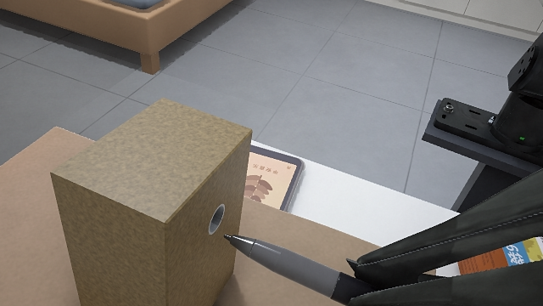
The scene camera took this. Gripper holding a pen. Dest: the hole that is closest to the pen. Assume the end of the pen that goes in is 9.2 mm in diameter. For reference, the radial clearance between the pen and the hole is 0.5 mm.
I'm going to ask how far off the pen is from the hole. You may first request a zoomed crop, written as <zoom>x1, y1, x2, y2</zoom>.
<zoom>190, 160, 310, 280</zoom>
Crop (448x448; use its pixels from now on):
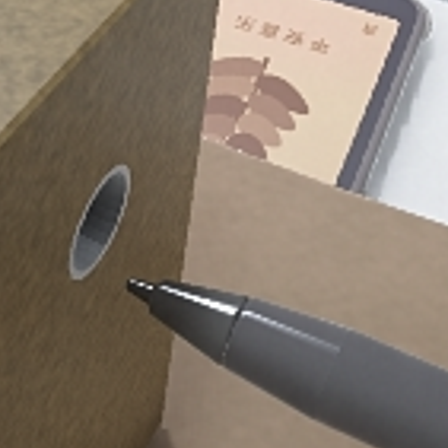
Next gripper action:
Tilt the pen's back end 2.9 degrees toward the camera, pivoting on its leading end. Shift the pen 4 mm up in the image and 2 mm toward the camera. Then guide it straight in.
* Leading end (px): (125, 282)
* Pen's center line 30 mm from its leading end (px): (411, 409)
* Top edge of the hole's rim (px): (122, 172)
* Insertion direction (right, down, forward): [-0.91, -0.33, 0.24]
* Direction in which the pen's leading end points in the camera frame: [-0.91, -0.36, 0.19]
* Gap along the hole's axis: 4 mm
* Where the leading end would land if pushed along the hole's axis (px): (87, 265)
